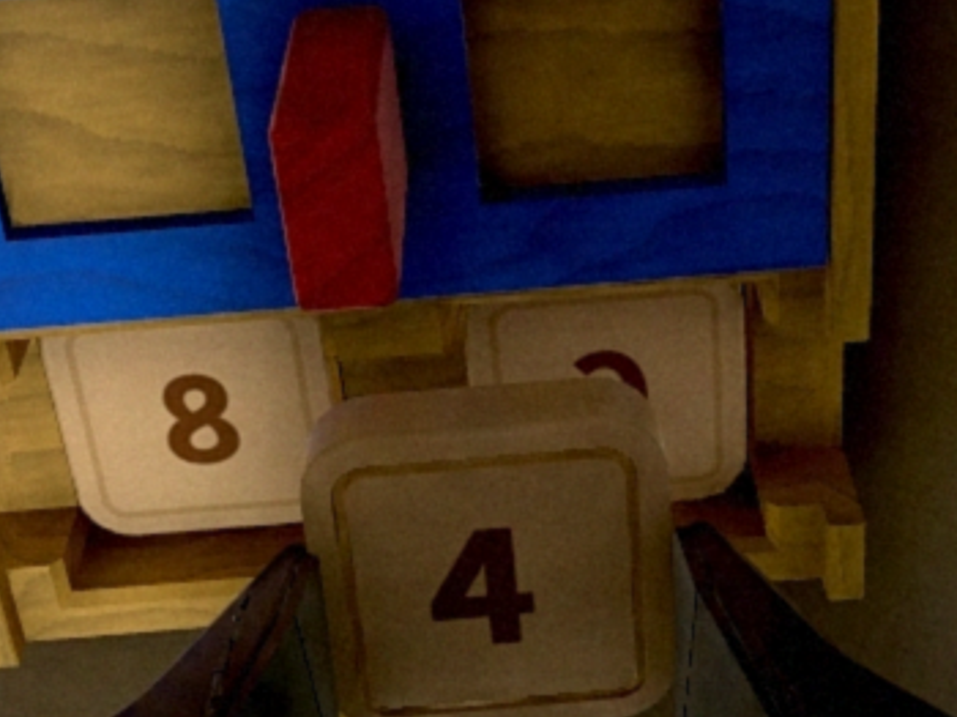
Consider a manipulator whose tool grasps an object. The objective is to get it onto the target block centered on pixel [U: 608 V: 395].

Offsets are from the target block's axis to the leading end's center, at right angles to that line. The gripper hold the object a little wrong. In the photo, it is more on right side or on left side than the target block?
Left side
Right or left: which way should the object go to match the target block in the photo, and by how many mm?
Right, 11.3 mm
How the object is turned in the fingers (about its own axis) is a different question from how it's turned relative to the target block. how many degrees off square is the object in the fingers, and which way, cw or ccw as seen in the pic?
2° ccw
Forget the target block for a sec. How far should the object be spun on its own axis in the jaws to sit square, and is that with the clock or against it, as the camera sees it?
2 degrees with the clock
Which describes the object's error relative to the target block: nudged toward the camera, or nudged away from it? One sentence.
It's nudged toward the camera.
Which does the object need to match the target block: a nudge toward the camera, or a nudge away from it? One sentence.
It needs a nudge away from the camera.
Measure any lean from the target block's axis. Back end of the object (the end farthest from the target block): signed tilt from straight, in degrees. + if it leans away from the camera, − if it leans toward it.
-4°
